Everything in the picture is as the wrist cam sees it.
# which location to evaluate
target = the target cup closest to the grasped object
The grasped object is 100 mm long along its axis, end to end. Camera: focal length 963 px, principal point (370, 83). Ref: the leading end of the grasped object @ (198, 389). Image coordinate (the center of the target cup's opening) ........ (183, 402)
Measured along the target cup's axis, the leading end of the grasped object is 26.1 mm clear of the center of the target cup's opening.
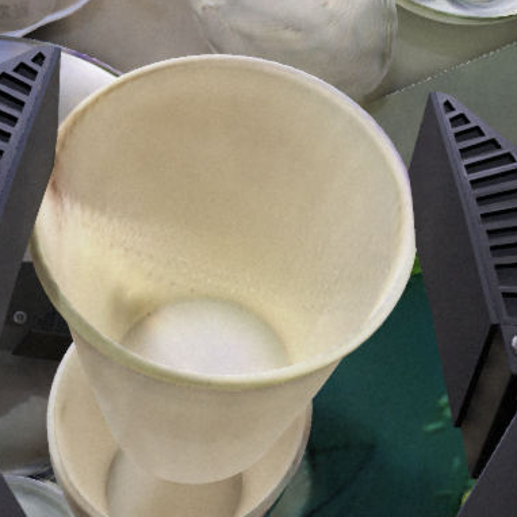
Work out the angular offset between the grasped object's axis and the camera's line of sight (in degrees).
22 degrees
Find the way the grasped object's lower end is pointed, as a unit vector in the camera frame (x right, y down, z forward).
[-0.20, 0.63, 0.75]
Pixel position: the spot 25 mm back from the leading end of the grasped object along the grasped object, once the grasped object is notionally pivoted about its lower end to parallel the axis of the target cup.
(204, 357)
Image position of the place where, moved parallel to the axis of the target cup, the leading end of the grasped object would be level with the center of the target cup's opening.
(194, 418)
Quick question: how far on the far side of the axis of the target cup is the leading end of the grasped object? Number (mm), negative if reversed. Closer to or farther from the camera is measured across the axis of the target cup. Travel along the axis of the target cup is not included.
-4.5
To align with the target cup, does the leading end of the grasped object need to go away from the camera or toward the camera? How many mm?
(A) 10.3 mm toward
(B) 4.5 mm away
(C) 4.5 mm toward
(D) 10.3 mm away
B
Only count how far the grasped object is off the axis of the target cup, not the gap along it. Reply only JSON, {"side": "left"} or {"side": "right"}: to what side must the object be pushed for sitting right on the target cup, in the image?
{"side": "left"}
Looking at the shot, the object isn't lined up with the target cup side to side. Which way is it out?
Right
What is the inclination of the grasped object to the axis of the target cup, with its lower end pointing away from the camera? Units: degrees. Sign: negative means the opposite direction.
-3
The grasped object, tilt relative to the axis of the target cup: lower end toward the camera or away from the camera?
Toward
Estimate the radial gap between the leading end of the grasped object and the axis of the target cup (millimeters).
6.0 mm
